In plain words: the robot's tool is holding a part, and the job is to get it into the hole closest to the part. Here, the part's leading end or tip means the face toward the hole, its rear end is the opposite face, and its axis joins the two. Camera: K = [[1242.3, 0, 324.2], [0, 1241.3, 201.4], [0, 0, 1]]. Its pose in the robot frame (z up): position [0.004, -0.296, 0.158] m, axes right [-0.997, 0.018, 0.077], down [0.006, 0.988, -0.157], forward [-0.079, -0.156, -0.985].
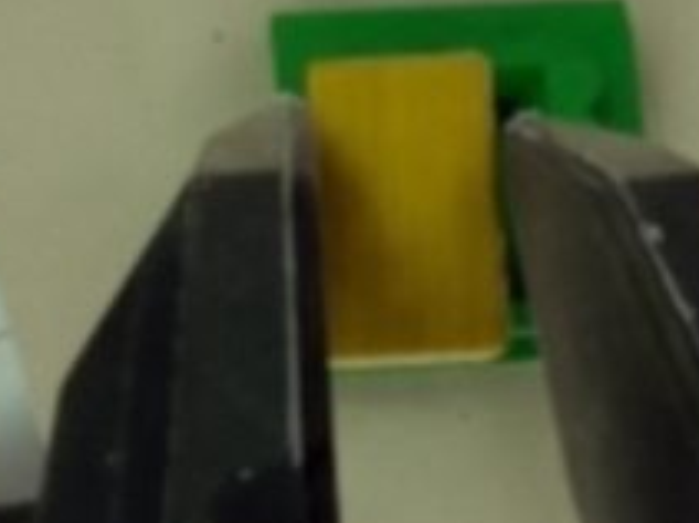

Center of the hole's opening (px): [482, 183]
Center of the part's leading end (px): [397, 228]
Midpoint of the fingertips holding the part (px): [399, 154]
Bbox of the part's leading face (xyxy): [307, 92, 491, 369]
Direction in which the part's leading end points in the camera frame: [0.01, 0.17, 0.99]
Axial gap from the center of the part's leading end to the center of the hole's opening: 21.0 mm
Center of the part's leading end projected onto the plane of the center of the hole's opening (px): [372, 253]
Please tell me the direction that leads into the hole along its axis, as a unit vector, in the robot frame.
[0.00, 0.00, -1.00]
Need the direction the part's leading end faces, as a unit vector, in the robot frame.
[-0.08, 0.01, -1.00]
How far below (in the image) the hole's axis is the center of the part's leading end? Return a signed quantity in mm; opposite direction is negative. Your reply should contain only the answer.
8.1
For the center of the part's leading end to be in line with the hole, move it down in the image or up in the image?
Up
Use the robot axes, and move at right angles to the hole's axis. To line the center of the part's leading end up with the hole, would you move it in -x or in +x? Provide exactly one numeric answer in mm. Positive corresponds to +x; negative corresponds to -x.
-12.8
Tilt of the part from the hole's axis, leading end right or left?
Right
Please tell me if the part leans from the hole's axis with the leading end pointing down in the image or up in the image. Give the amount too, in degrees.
1° down
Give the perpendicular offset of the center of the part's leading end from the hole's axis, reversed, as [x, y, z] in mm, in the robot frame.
[-12.8, -7.9, 0.0]
